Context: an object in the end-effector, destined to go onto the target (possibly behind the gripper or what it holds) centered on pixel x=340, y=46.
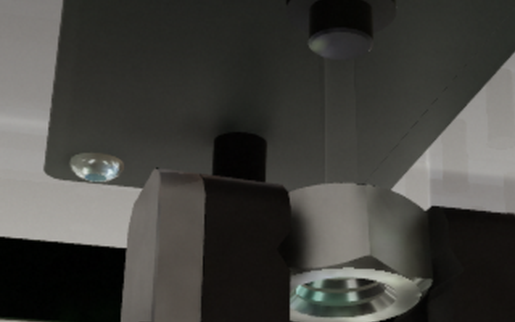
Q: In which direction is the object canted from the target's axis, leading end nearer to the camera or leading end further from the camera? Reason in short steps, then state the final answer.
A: Leading end at (337, 217)
10 mm back along its center line: (341, 296)
If it were straight, that would be at (337, 299)
The difference has a component of 2.2 px nearer to the camera
At about 2.35 px/mm, that's 2.2 / 2.35 = 0.9 mm
Its rear end leans asin(0.9 / 10) = 5° that way, so its leading end points further from the camera
Answer: further
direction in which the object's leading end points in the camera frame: [-0.03, -0.86, 0.50]
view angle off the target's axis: 62°

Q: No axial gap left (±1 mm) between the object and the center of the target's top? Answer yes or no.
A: no
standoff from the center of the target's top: 23.4 mm
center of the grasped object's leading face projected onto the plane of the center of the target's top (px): (338, 43)
